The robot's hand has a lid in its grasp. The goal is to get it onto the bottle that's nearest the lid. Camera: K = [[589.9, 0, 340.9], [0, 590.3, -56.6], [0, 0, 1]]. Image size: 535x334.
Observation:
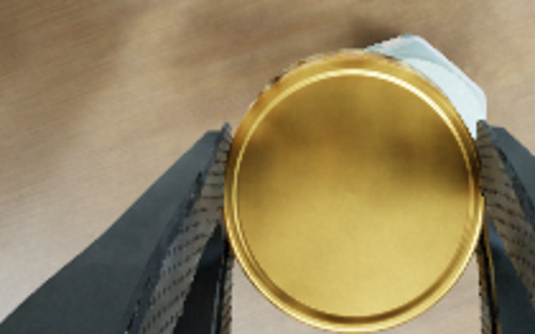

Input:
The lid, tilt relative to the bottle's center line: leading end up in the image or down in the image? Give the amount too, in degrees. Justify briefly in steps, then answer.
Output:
Leading end at (352, 172)
10 mm back along its center line: (353, 190)
If it were straight, that would be at (352, 190)
The difference has a component of 0.5 px down in the image
At about 7.04 px/mm, that's 0.5 / 7.04 = 0.1 mm
Its rear end leans asin(0.1 / 10) = 1° that way, so its leading end points up in the image
Answer: up, 1°
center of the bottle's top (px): (410, 137)
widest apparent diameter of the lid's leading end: 254 px
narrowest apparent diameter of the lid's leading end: 243 px
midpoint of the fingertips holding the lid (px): (354, 159)
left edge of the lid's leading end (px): (230, 172)
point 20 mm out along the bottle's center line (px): (420, 158)
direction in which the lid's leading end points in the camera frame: [0.01, 0.12, 0.99]
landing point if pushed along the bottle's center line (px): (353, 132)
